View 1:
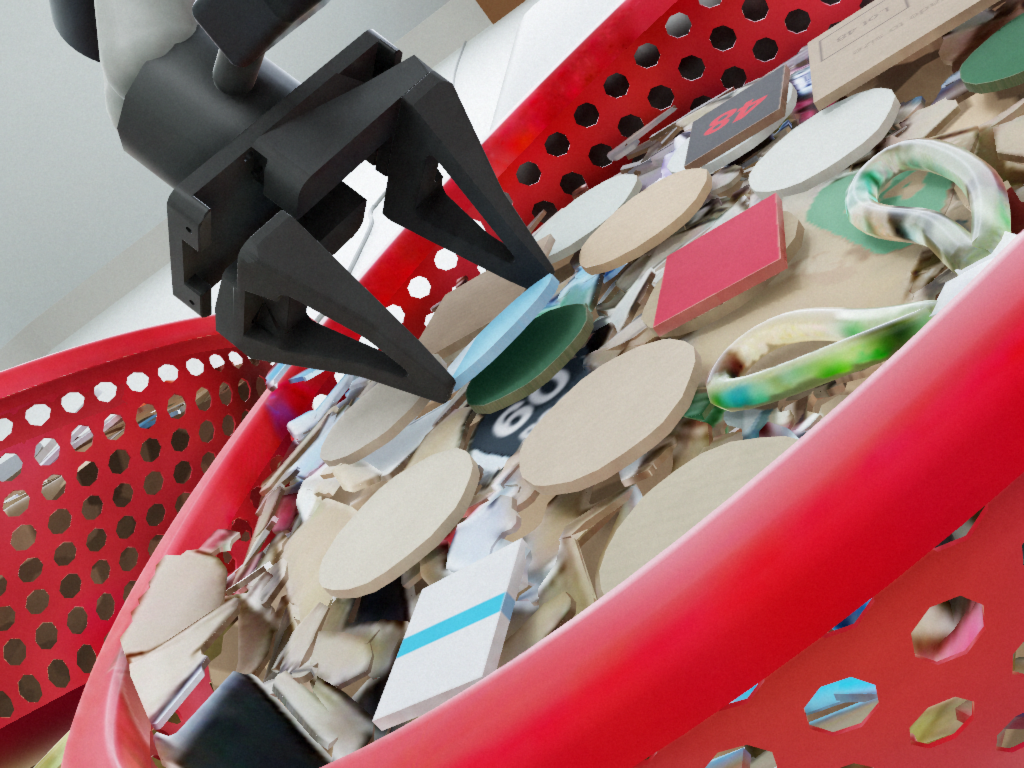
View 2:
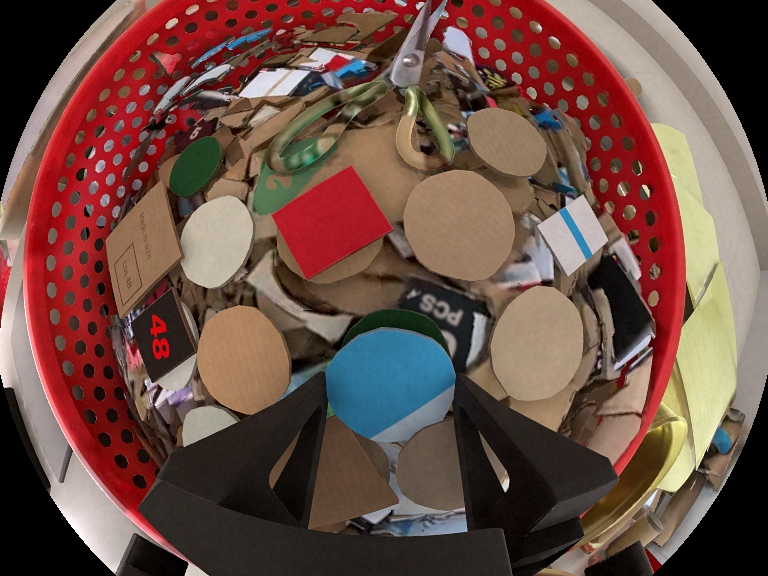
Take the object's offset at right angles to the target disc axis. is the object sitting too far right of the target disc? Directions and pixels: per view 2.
no
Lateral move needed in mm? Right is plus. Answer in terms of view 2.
2 mm
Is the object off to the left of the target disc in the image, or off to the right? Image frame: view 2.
It's off to the left.
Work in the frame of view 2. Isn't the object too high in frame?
No
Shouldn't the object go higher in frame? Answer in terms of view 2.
Yes
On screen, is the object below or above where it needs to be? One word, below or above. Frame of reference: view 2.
below
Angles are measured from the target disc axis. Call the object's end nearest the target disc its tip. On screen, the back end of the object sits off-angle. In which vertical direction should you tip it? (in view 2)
Up
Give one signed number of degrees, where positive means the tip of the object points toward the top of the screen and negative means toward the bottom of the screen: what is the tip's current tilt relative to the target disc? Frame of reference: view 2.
11
